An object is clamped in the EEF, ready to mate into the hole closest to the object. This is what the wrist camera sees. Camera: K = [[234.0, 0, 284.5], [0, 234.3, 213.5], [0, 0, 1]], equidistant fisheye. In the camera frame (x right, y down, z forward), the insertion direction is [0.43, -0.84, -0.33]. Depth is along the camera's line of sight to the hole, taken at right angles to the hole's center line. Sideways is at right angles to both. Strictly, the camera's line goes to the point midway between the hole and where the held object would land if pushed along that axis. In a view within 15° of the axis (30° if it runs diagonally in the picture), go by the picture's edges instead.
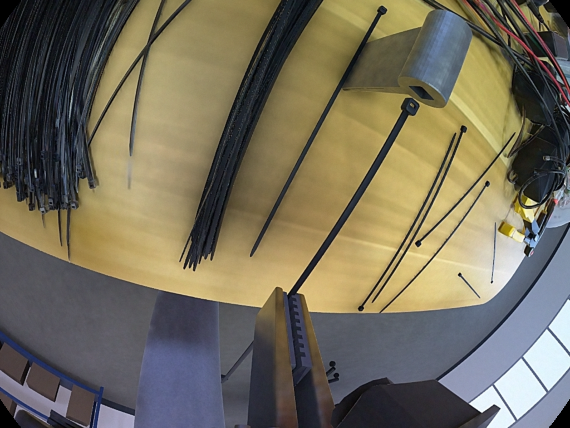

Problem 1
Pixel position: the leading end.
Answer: [413, 100]
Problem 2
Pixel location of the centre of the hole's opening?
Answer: [421, 92]
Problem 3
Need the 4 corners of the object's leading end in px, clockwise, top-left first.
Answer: [405, 96], [411, 96], [421, 105], [414, 104]
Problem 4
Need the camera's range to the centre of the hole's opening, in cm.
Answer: 9.6 cm
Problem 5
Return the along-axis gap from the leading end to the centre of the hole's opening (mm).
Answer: 6.1 mm
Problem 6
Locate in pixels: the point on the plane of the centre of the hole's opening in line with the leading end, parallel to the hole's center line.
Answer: [419, 87]
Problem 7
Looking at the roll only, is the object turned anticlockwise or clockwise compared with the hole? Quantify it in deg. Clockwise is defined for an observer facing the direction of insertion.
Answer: Can't tell exactly from this view: somewhere between 4° clockwise and 29° anticlockwise. I'd look again from closer, or from another side.
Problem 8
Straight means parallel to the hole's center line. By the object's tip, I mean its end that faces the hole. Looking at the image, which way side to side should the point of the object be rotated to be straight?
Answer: Left
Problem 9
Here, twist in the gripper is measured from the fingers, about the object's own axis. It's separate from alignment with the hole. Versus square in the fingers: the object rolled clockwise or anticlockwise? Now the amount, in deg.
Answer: Unclear from this view: probably between 9° clockwise and 24° anticlockwise. A closer look or another angle would help.
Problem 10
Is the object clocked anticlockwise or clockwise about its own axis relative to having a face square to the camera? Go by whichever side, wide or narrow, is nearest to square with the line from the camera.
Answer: Clockwise
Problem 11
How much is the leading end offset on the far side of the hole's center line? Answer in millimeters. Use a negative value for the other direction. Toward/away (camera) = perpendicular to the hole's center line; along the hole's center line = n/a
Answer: -3.9
